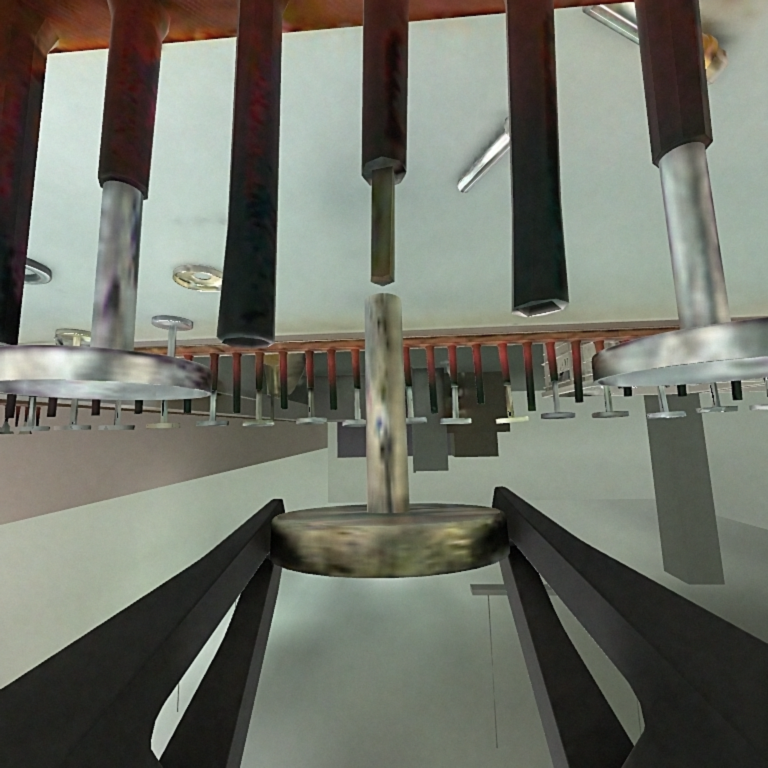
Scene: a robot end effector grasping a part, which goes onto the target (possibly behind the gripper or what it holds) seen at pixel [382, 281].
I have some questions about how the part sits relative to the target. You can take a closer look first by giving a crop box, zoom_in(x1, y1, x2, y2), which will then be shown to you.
zoom_in(300, 210, 470, 380)
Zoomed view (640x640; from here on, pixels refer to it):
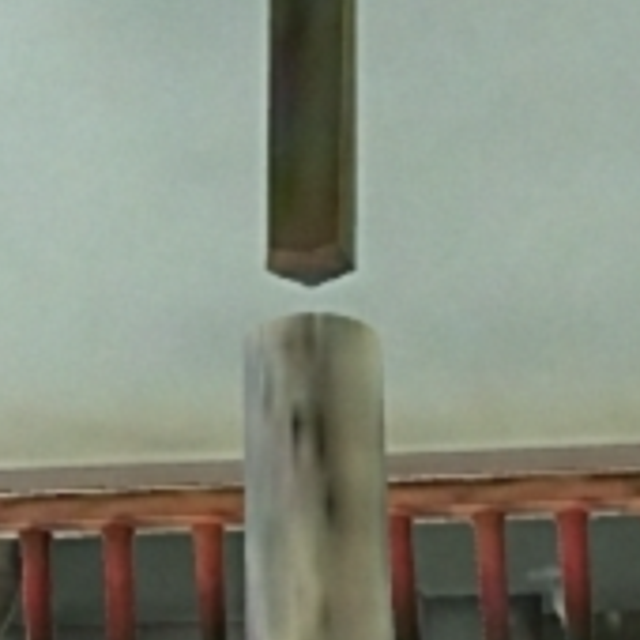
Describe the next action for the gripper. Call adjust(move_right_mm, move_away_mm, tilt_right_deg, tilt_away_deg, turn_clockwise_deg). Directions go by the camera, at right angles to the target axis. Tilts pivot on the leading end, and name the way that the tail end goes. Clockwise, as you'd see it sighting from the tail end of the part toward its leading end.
adjust(0.2, 0.5, 0, 7, 0)
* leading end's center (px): x=311, y=347
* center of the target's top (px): x=311, y=270
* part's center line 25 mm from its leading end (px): x=319, y=616
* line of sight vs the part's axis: 63 degrees
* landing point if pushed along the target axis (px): x=309, y=267
